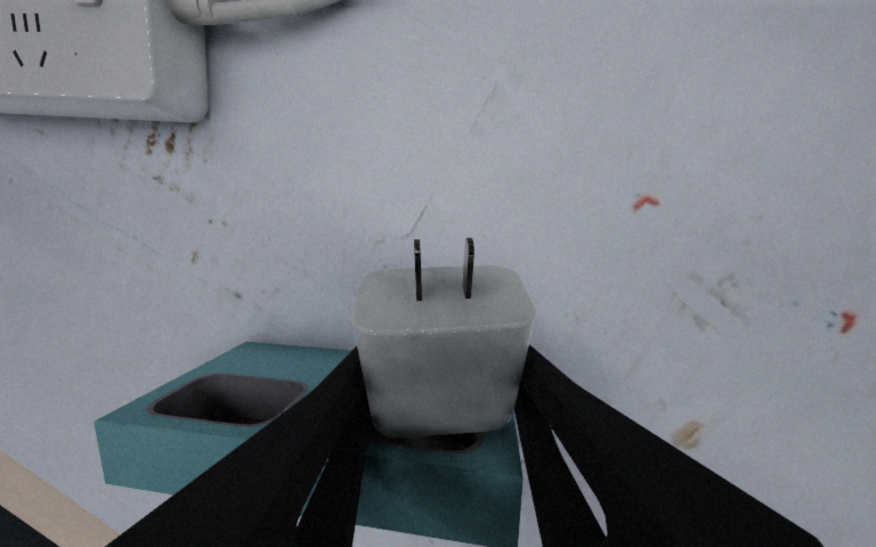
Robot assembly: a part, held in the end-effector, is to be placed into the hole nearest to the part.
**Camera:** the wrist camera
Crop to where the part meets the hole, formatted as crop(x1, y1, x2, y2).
crop(310, 170, 650, 510)
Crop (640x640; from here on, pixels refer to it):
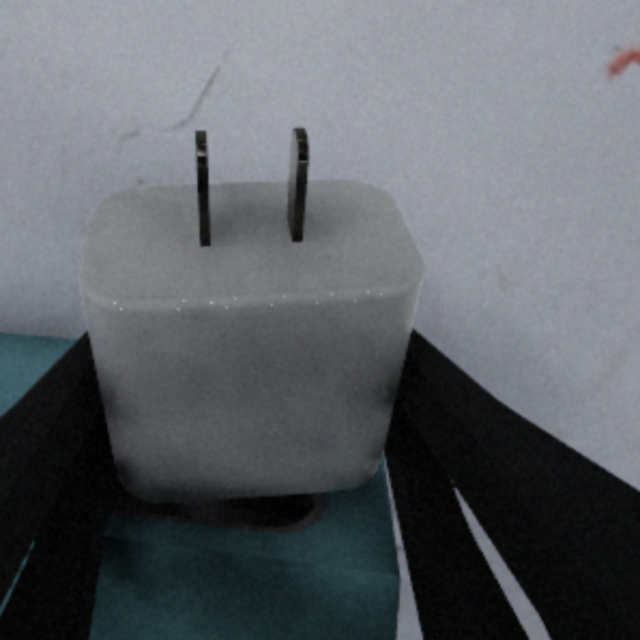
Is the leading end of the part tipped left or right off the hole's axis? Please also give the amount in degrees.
2 degrees right
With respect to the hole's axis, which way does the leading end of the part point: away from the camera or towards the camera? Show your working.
If it were straight, the part would be seen about 59° from end-on
It's seen about 34° from end-on
Its tail end leans 59 - 34 = 25° towards the camera, so its leading end points away from the camera
=> away
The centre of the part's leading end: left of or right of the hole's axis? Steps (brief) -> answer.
Leading end at [247, 431], hole at [187, 463]
Gap along the axis ≈ 7.1 mm
Pushed straight in, it lands at [246, 465]
Its miss has a component of 58.5 px right
Scale that way ≈ 5.21 px/mm
Offset = 58.5 / 5.21 = 11.2 mm
=> right
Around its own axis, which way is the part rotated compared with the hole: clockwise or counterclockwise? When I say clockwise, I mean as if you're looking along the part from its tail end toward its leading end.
counterclockwise
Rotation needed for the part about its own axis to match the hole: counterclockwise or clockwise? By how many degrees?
13 degrees clockwise
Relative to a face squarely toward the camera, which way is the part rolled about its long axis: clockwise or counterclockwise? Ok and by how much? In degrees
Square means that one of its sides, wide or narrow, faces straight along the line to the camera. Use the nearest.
5 degrees counterclockwise
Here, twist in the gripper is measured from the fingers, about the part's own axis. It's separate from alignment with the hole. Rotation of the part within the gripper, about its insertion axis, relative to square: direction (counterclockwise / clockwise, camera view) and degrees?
counterclockwise, 3°
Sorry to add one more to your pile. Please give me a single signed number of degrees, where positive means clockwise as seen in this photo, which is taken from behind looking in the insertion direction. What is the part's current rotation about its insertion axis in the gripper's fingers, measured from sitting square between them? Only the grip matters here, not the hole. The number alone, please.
-3
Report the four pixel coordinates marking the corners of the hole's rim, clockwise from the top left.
[94, 411], [318, 433], [313, 533], [30, 498]
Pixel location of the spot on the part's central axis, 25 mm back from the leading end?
[248, 342]
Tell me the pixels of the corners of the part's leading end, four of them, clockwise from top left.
[128, 380], [352, 367], [387, 492], [115, 511]
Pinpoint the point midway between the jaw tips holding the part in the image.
[247, 340]
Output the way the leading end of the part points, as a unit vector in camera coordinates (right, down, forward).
[0.00, 0.82, 0.57]
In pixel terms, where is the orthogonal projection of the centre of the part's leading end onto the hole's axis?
[188, 429]
